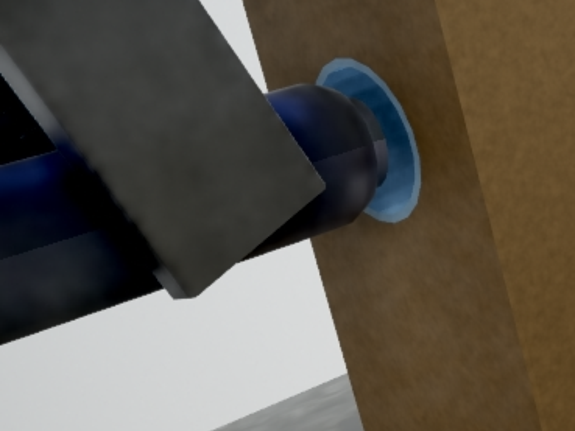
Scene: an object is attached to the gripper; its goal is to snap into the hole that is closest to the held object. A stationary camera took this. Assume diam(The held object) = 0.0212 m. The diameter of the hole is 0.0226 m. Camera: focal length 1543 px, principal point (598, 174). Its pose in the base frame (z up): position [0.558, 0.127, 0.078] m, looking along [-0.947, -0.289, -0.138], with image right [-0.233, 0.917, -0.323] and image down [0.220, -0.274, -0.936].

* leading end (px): (360, 143)
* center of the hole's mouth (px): (365, 141)
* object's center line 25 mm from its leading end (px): (207, 191)
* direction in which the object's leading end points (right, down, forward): [0.74, -0.27, 0.62]
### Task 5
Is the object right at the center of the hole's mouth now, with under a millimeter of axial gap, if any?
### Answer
yes
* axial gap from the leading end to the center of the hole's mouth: 0.5 mm
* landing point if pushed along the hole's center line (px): (363, 142)
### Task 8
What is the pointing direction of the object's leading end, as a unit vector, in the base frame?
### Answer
[-0.81, 0.58, -0.07]
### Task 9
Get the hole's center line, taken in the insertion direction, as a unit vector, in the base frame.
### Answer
[-0.83, 0.56, 0.00]
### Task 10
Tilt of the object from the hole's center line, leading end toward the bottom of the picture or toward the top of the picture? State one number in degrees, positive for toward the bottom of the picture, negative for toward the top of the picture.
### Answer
+4
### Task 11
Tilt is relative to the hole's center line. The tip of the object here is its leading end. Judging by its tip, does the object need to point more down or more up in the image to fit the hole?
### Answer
up
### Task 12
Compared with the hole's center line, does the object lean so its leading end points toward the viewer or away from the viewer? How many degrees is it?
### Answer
1 degree toward
